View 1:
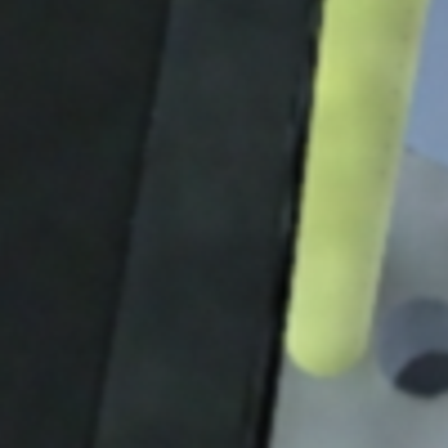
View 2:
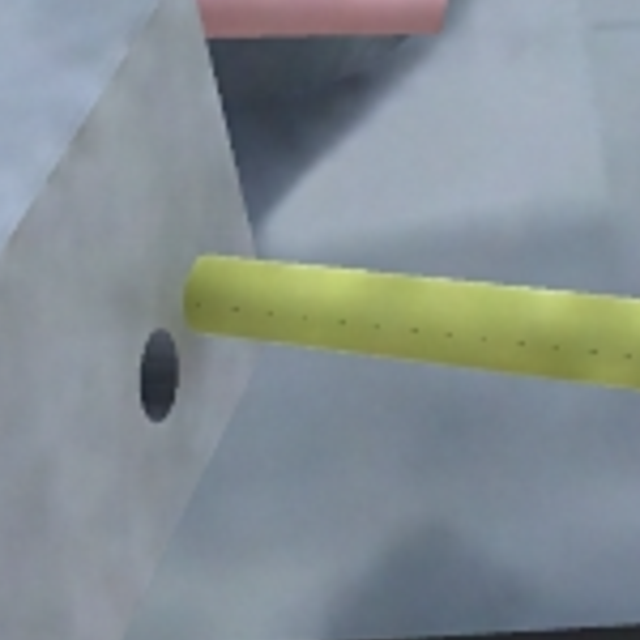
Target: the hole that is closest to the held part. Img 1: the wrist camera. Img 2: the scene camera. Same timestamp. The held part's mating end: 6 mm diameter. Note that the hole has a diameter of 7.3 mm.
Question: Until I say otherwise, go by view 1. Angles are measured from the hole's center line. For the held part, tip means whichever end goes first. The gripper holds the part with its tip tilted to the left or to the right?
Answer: The tip is tilted to the left.
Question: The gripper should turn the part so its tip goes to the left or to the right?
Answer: So the tip goes to the right.
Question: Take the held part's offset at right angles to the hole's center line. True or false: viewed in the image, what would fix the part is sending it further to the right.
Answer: True
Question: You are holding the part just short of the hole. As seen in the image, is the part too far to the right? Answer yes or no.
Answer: No
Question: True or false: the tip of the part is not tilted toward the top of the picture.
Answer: False
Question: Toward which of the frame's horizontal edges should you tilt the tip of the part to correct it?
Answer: Toward the bottom edge
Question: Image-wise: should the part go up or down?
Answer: Down
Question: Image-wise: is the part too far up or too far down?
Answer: Too far up
